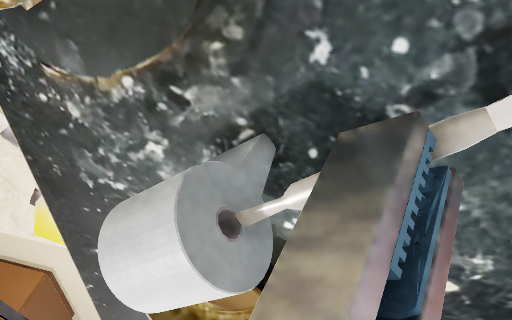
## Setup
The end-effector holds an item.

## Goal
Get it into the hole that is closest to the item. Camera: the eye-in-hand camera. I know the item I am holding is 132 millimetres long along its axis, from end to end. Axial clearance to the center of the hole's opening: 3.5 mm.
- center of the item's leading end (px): (239, 220)
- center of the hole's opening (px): (229, 224)
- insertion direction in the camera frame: [-0.73, 0.33, 0.60]
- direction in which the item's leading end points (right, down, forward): [-0.78, 0.37, 0.51]
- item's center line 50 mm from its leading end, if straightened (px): (374, 172)
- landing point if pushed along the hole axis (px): (232, 223)

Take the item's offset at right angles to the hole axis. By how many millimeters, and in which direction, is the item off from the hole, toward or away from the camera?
2 mm away from the camera

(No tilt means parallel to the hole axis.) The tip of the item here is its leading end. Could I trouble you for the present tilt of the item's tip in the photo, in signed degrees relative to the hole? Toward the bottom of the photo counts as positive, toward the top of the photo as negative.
+1.8°

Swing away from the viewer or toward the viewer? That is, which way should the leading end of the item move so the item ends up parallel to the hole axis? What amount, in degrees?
away, 5.7 deg

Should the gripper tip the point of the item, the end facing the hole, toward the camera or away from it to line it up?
Away from it
